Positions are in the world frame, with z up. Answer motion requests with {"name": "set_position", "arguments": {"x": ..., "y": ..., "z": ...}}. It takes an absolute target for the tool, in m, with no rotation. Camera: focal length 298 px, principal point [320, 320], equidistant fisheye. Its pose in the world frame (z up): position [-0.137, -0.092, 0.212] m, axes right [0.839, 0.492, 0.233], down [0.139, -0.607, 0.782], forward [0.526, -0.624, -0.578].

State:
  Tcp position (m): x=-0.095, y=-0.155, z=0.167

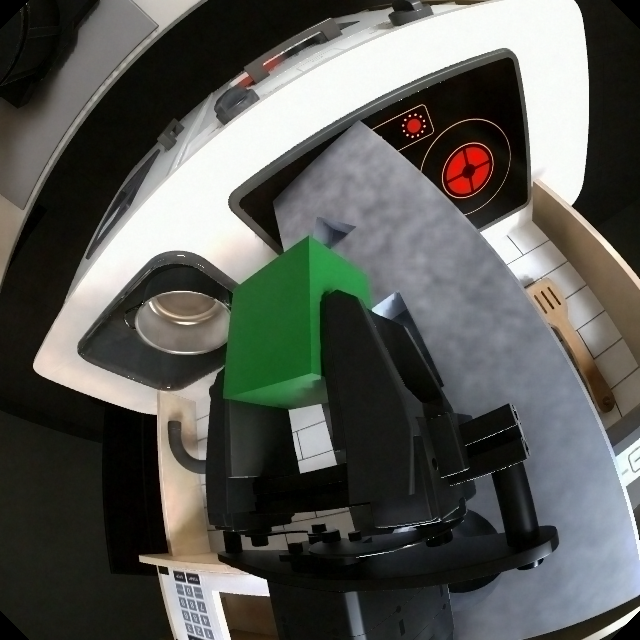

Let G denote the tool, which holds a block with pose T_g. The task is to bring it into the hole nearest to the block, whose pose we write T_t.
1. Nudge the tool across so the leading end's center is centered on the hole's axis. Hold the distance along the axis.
{"name": "set_position", "arguments": {"x": -0.095, "y": -0.153, "z": 0.168}}
